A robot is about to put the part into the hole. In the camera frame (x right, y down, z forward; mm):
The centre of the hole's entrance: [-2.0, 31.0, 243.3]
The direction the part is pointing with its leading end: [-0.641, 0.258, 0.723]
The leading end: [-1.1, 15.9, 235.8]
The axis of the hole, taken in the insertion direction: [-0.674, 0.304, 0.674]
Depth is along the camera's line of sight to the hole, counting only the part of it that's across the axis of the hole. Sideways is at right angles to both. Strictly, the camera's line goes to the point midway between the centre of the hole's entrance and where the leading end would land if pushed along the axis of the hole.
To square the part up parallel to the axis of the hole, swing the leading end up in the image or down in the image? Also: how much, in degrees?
down, 2 degrees

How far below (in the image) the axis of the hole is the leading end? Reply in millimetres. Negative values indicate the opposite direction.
-13

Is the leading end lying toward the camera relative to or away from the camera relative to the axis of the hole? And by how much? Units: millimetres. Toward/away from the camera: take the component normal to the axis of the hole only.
toward, 2 mm

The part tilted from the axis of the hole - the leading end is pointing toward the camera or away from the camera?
away
